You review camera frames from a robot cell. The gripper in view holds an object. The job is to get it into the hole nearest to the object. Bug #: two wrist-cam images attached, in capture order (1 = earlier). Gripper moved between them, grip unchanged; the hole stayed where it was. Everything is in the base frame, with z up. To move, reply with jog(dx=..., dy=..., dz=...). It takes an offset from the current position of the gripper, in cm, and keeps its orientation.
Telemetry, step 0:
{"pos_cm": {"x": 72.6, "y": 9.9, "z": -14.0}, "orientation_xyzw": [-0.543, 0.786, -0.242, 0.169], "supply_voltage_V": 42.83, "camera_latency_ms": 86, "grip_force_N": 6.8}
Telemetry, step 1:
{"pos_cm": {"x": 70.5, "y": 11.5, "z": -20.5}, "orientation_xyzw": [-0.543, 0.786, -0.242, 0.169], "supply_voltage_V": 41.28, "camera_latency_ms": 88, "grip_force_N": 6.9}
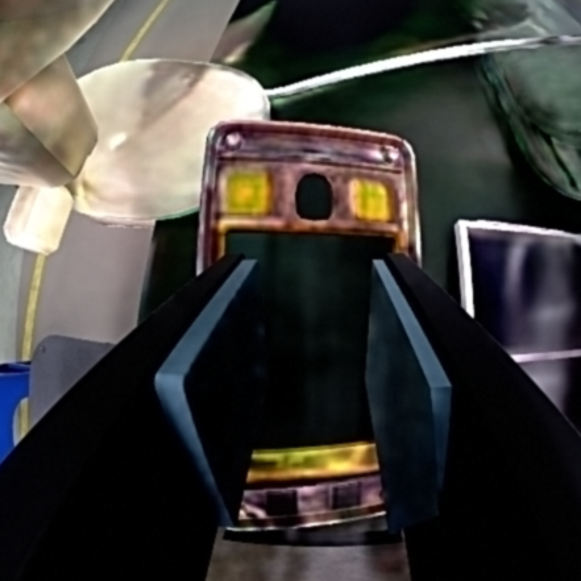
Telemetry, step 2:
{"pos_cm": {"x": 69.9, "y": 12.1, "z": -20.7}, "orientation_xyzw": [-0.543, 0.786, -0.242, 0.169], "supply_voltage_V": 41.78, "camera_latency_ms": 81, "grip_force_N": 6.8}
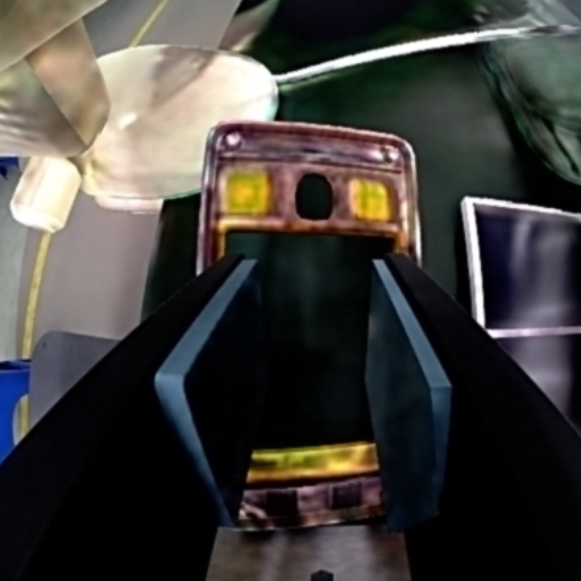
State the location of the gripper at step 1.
{"x": 70.5, "y": 11.5, "z": -20.5}
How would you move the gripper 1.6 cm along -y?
jog(dx=0.0, dy=-1.6, dz=0.0)
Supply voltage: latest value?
41.78 V
